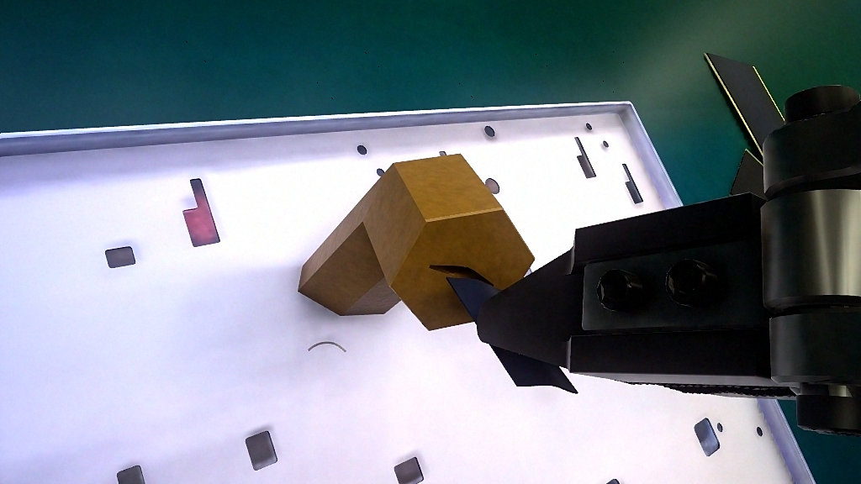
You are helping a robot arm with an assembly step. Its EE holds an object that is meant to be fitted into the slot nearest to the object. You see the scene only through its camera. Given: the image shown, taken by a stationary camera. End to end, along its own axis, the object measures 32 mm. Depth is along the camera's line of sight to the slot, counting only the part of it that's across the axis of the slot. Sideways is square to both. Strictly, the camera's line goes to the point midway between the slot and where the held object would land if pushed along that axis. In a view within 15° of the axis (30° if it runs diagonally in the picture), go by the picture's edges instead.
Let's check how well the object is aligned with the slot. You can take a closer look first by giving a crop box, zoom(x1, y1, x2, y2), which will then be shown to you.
zoom(380, 180, 600, 400)
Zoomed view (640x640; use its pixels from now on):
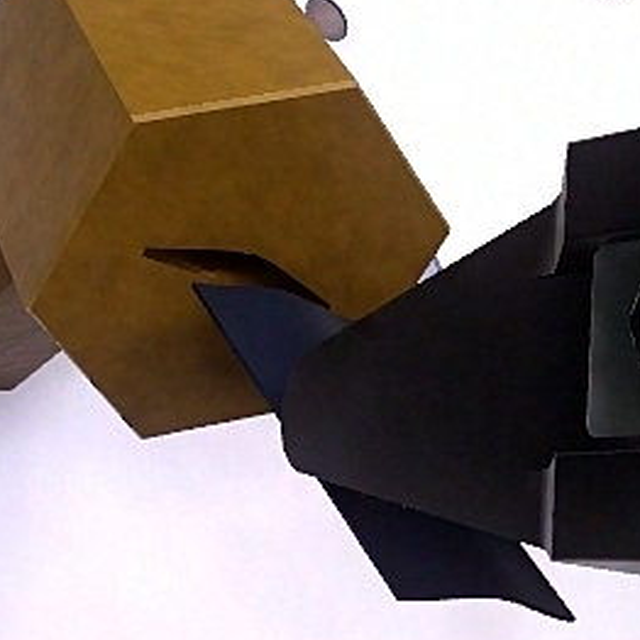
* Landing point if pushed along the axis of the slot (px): [263, 273]
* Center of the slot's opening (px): [245, 270]
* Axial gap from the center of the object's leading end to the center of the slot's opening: 3.2 mm
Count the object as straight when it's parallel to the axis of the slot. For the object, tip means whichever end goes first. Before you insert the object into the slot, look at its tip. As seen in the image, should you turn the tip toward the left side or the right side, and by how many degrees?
The right side, 3.2 degrees
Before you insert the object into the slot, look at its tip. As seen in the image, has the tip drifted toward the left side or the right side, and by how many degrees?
The left side, 3.2 degrees
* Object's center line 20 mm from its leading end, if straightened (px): [382, 471]
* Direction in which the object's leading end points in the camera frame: [-0.36, -0.54, 0.76]
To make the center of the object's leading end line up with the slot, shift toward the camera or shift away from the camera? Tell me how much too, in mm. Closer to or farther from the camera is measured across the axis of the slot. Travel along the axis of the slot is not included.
Toward, 1.1 mm
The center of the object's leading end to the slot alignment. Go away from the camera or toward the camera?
Toward
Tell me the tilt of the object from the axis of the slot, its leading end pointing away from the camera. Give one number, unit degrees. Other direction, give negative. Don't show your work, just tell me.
-5.0
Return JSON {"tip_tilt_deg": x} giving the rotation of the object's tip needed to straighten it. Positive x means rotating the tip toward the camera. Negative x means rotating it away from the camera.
{"tip_tilt_deg": -5.0}
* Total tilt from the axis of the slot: 5.9 degrees
